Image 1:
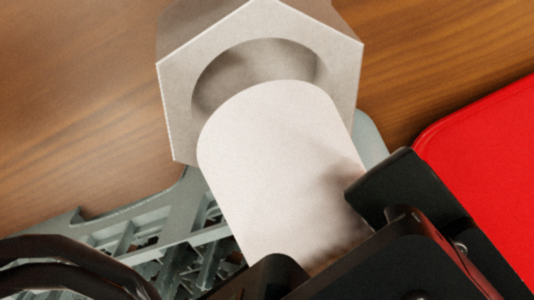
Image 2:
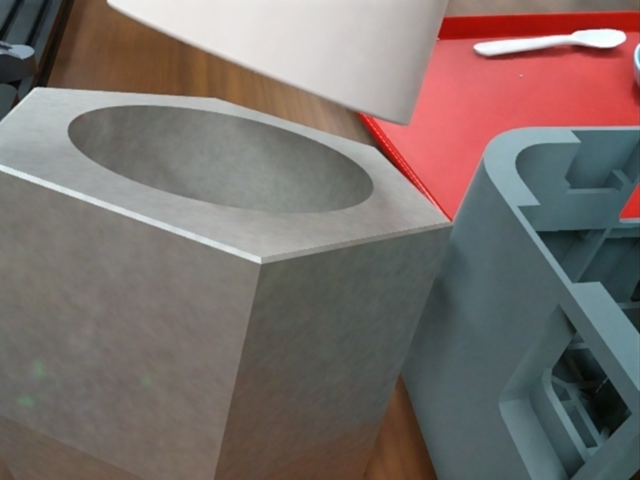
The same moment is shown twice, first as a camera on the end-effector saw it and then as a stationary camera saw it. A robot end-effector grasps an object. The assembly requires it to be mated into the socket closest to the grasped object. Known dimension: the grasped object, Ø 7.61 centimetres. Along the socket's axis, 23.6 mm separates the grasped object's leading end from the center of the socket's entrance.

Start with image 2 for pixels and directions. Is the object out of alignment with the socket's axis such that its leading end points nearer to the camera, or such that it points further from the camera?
nearer

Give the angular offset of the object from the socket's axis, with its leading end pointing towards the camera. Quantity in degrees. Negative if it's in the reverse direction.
5

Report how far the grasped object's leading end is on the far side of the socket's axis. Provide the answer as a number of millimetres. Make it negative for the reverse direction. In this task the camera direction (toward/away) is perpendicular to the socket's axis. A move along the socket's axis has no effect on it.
-3.9

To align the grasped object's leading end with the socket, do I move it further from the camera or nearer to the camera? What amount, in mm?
3.9 mm further

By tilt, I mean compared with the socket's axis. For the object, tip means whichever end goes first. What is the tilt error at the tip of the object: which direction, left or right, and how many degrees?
Left, 9°
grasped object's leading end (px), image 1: (269, 140)
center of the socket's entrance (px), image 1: (264, 105)
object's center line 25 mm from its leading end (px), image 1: (285, 174)
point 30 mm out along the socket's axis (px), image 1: (274, 137)
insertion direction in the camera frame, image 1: [-0.18, -0.61, 0.77]
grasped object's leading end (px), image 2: (266, 67)
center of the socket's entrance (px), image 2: (230, 149)
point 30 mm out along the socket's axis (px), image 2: (250, 34)
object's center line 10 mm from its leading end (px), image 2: (280, 27)
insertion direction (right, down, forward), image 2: [-0.23, 0.89, 0.40]
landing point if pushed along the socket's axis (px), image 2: (248, 158)
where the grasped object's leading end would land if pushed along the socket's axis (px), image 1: (261, 115)

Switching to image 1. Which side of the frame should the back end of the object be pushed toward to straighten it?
Left

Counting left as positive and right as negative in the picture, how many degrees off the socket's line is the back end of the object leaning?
-6°
